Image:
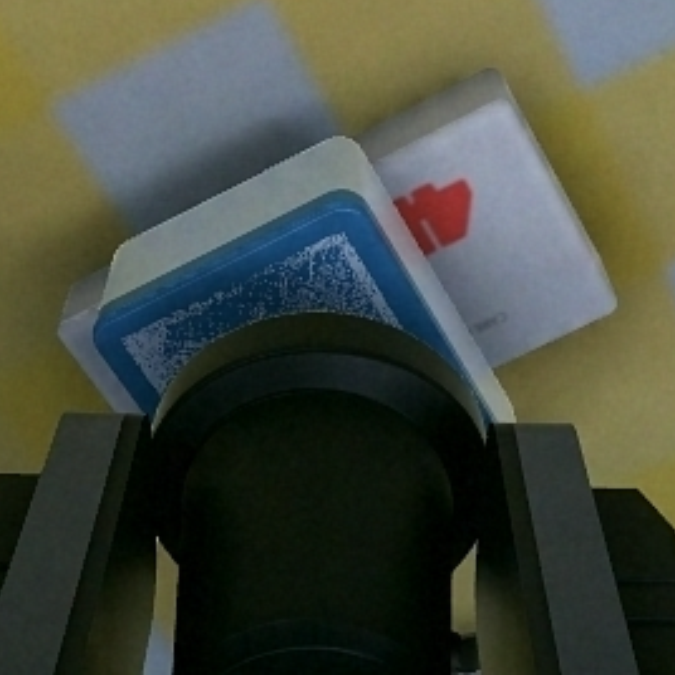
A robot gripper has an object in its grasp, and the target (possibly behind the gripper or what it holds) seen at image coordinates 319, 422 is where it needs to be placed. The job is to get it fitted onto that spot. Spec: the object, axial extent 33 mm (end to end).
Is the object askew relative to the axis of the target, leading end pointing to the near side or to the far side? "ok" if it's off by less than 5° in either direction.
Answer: ok
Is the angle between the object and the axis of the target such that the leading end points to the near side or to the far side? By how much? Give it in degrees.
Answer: 2.1° to the near side
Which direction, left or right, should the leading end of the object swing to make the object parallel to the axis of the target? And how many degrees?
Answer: 1.3° left
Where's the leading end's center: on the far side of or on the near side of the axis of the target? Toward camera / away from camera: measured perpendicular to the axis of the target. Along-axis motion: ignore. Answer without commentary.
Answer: Near side
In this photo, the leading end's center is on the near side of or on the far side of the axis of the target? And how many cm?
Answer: 0.65 cm to the near side
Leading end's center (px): (318, 447)
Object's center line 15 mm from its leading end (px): (314, 560)
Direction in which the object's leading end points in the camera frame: [-0.01, -0.45, 0.89]
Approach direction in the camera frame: [-0.03, -0.41, 0.91]
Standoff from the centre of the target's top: 1.33 cm
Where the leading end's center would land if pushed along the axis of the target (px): (318, 369)
